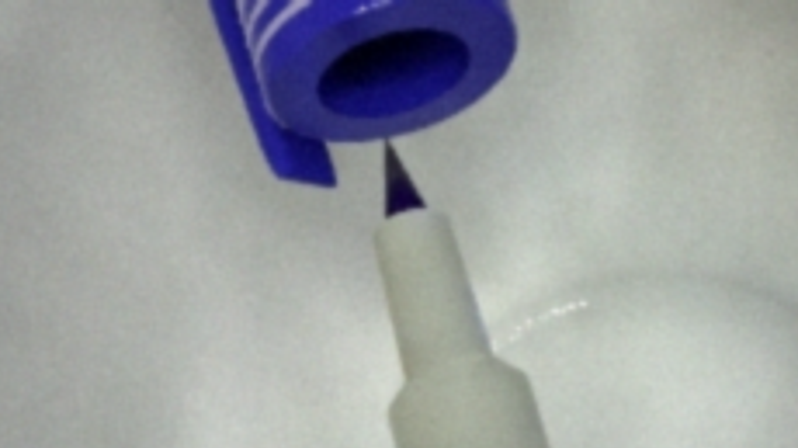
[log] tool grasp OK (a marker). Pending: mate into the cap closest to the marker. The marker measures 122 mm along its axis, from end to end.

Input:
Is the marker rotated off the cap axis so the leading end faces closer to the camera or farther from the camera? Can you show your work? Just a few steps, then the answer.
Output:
Leading end at [383, 131]
20 mm back along its center line: [455, 387]
If it were straight, that would be at [464, 396]
The difference has a component of 9.9 px closer to the camera
At about 4.68 px/mm, that's 9.9 / 4.68 = 2.1 mm
Its rear end leans asin(2.1 / 20) = 6° that way, so its leading end points farther from the camera
Answer: farther

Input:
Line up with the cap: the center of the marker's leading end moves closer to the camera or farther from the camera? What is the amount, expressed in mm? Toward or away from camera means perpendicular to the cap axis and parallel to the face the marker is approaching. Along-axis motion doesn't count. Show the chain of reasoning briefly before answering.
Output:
Leading end at [383, 131], cap at [394, 75]
Gap along the axis ≈ 2.8 mm
Pushed straight in, it lands at [372, 95]
Its miss has a component of 13.0 px farther from the camera
Scale that way ≈ 7.22 px/mm
Offset = 13.0 / 7.22 = 1.8 mm
Answer: closer, 1.8 mm

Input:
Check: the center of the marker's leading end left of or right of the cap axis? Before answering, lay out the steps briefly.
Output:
Leading end at [383, 131], cap at [394, 75]
Gap along the axis ≈ 2.8 mm
Pushed straight in, it lands at [372, 95]
Its miss has a component of 26.4 px left
Scale that way ≈ 14.3 px/mm
Offset = 26.4 / 14.3 = 1.8 mm
Answer: left

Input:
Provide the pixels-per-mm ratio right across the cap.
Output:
14.4
